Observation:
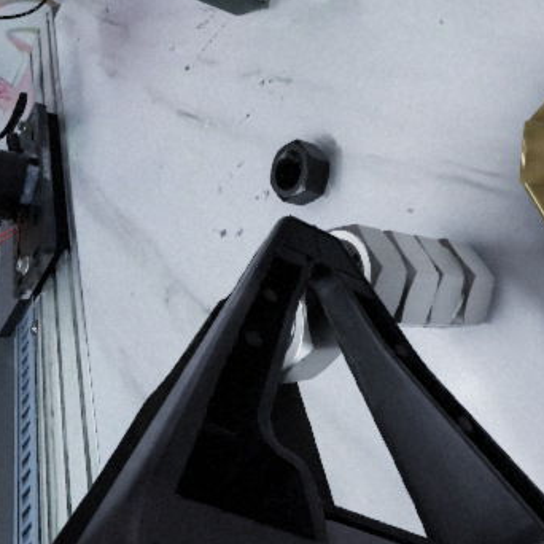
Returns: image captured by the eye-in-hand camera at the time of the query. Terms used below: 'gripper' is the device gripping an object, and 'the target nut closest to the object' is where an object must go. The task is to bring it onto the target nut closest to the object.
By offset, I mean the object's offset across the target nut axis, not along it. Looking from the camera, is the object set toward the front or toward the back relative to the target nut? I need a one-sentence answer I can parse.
It is set toward the front.

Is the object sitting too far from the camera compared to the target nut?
No

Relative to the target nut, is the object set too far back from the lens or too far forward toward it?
Too far forward toward the lens, 7 mm.

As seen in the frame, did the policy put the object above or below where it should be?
Below

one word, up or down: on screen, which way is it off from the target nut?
down

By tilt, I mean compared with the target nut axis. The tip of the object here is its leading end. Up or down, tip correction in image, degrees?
Down 5°

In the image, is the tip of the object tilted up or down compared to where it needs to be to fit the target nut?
up

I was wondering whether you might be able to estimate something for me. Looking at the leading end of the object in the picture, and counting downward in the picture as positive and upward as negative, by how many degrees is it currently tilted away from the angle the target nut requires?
-5°
